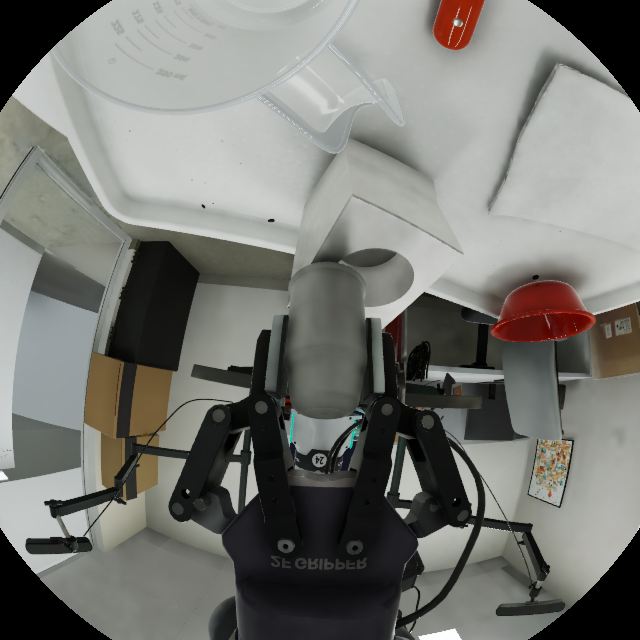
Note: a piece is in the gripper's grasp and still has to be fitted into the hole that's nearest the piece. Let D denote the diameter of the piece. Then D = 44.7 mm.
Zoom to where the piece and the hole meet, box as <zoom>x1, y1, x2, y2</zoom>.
<zoom>170, 200, 470, 500</zoom>
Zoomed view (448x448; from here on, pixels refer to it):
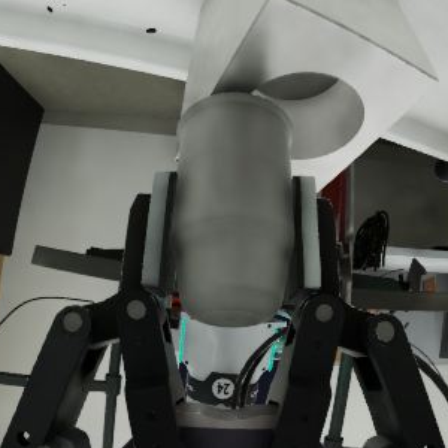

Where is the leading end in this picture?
(235, 133)

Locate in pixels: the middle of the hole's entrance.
(302, 120)

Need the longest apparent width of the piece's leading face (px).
114 px

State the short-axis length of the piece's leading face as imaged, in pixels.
78 px

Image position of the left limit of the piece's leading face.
(179, 136)

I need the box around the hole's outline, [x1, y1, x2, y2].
[239, 72, 364, 159]

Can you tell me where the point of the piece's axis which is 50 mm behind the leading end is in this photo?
(232, 250)

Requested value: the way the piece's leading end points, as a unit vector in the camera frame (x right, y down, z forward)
[0.03, -0.80, 0.60]

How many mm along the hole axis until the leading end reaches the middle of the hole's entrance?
2.2 mm

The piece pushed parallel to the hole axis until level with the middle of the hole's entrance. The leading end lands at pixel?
(235, 129)

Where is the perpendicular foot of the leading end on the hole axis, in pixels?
(303, 125)

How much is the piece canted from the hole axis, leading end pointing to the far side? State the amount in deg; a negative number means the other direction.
2

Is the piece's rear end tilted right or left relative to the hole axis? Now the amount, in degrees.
0°

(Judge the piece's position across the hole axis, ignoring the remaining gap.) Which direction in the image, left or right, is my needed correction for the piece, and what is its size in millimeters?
Right, 26.1 mm

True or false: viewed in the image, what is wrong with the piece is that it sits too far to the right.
False
